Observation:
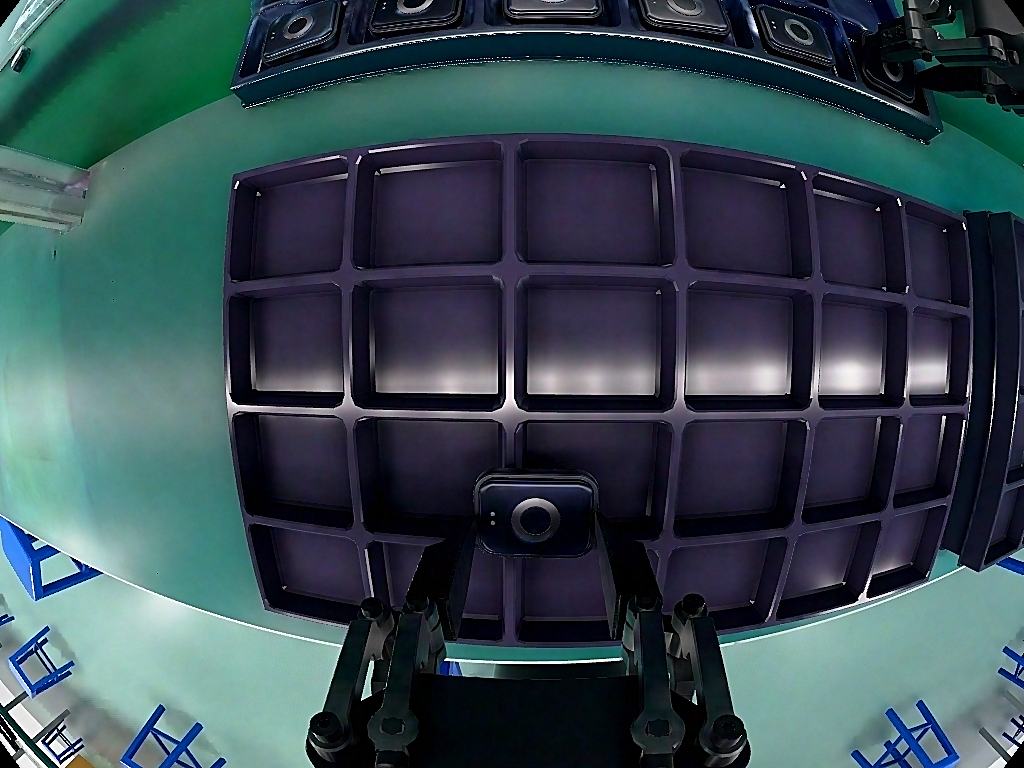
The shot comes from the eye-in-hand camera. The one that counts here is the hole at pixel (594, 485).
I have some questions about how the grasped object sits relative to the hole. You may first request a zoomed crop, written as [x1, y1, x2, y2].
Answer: [270, 110, 770, 610]
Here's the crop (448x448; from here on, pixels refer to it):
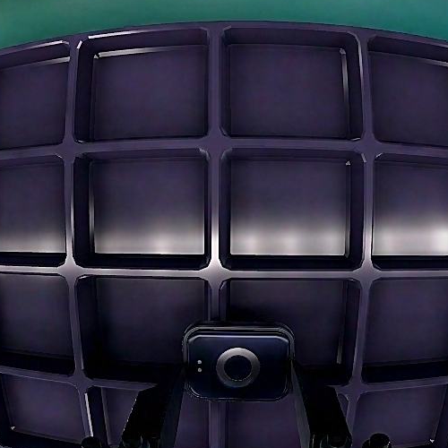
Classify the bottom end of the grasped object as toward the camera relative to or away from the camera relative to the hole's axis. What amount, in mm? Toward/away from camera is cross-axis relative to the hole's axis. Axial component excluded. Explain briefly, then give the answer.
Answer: Leading end at (238, 358), hole at (290, 336)
Gap along the axis ≈ 2.9 mm
Pushed straight in, it lands at (238, 356)
Its miss has a component of 11.5 px away from the camera
Scale that way ≈ 1.91 px/mm
Offset = 11.5 / 1.91 = 6.0 mm
Answer: Away, 6.0 mm
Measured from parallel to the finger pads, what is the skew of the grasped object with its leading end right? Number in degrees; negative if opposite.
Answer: 0
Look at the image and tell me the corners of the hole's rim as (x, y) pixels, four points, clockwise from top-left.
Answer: (219, 278), (362, 278), (352, 385), (219, 387)
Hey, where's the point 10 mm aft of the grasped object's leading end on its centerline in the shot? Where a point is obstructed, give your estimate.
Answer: (238, 367)
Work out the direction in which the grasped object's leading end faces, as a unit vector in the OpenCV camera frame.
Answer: [0.07, -0.11, 0.99]
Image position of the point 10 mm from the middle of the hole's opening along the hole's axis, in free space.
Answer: (293, 343)
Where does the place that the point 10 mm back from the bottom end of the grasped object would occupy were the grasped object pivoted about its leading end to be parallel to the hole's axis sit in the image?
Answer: (238, 367)
